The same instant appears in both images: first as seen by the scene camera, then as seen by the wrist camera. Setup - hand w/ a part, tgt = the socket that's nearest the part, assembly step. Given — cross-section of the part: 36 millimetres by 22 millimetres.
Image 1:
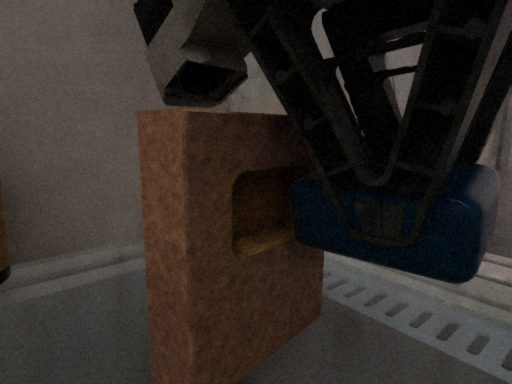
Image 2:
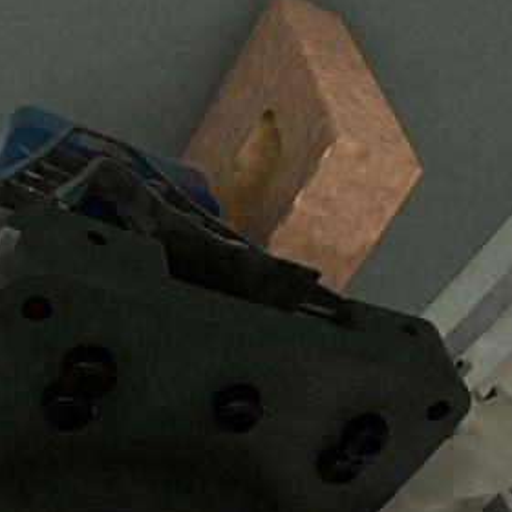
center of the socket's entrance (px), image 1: (276, 207)
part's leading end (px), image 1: (315, 197)
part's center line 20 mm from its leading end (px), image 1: (371, 205)
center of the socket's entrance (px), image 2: (235, 197)
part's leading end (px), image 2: (187, 255)
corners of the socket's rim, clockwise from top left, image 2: (269, 101), (285, 155), (198, 294), (192, 231)
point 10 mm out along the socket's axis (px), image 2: (195, 181)
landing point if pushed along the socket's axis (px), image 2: (198, 259)
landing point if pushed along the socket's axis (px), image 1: (308, 196)
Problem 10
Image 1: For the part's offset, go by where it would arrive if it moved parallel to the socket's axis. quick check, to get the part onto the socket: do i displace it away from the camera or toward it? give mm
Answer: toward the camera, 17 mm
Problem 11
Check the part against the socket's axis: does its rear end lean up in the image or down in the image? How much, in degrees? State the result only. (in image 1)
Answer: 1 deg up
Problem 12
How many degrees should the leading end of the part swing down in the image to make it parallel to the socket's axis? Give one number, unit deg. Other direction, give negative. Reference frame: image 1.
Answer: -1
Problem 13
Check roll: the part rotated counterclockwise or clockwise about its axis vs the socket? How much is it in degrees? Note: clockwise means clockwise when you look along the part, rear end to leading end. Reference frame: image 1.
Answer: 9 deg counterclockwise
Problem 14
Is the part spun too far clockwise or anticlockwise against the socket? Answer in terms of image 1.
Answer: anticlockwise
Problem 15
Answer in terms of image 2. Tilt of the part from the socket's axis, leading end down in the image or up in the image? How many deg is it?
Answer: 1 deg up
